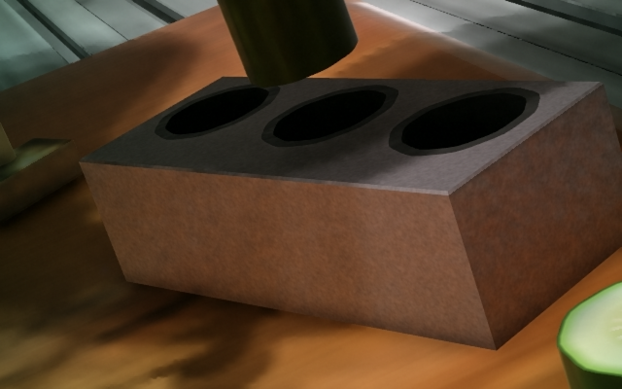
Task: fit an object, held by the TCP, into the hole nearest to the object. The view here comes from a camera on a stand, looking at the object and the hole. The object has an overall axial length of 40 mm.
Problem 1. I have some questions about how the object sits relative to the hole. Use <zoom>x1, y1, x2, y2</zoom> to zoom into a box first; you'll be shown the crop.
<zoom>210, 0, 440, 230</zoom>
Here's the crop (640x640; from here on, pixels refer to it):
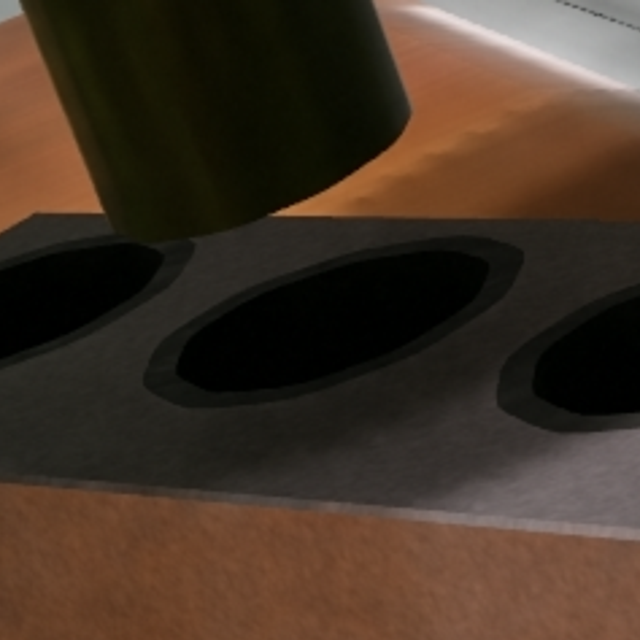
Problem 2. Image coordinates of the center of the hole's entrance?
[330, 319]
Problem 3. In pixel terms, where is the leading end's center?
[258, 167]
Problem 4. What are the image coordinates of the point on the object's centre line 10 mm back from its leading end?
[216, 59]
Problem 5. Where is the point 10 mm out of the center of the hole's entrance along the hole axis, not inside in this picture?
[294, 211]
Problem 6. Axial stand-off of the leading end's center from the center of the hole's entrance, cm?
1.38 cm
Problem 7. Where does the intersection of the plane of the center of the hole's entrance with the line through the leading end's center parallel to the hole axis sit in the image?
[308, 316]
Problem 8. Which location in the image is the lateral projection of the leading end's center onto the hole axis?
[280, 169]
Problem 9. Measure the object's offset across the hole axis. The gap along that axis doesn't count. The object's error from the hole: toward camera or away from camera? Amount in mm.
Away from camera, 2.8 mm.
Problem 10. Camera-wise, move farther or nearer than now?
Nearer
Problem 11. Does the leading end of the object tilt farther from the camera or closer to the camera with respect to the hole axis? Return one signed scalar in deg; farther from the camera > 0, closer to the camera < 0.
1.3
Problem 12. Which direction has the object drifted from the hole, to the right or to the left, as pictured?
It has drifted to the left.
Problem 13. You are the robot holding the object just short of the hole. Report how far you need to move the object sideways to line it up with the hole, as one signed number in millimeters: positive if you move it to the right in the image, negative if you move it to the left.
+1.7 mm
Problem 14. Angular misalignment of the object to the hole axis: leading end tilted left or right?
right
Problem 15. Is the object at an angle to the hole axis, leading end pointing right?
yes
